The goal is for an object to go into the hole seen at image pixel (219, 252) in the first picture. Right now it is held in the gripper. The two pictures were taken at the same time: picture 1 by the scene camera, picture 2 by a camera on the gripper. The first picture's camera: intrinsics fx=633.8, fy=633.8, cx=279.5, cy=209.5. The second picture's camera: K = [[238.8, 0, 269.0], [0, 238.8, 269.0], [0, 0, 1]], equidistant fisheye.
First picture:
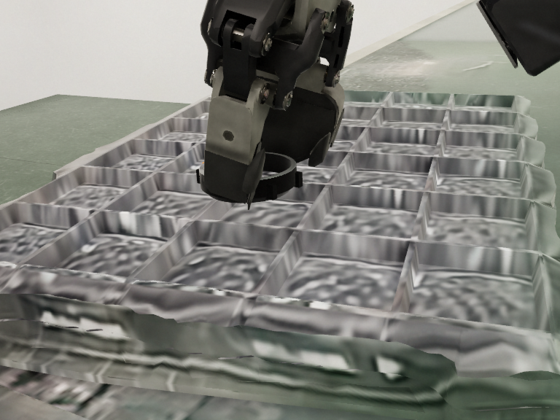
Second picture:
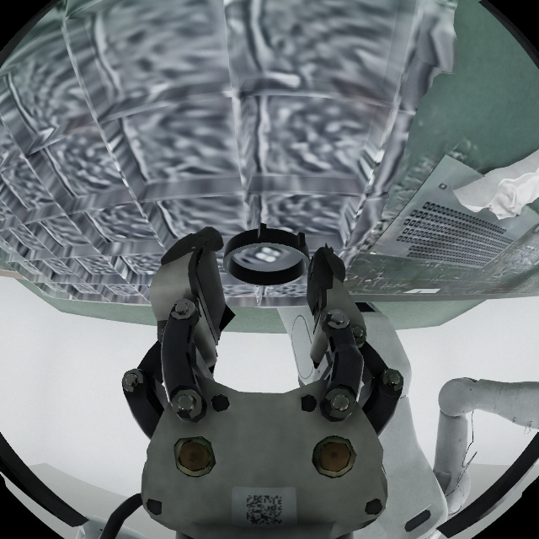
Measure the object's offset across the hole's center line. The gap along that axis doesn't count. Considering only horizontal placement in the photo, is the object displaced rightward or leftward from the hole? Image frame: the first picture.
It's displaced rightward.

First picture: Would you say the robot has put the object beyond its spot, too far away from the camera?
Yes
